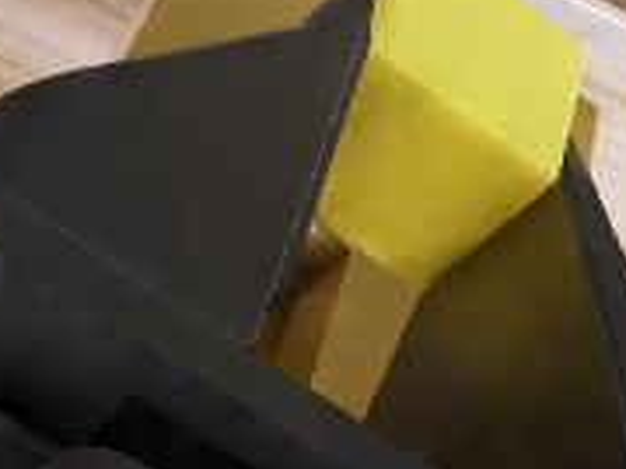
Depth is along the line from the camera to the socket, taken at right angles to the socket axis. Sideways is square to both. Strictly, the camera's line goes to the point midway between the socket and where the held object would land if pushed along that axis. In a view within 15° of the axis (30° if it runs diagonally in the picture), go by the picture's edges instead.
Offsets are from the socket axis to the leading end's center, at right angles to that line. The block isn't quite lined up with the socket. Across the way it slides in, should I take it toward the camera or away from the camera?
toward

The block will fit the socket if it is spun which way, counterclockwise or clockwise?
counterclockwise
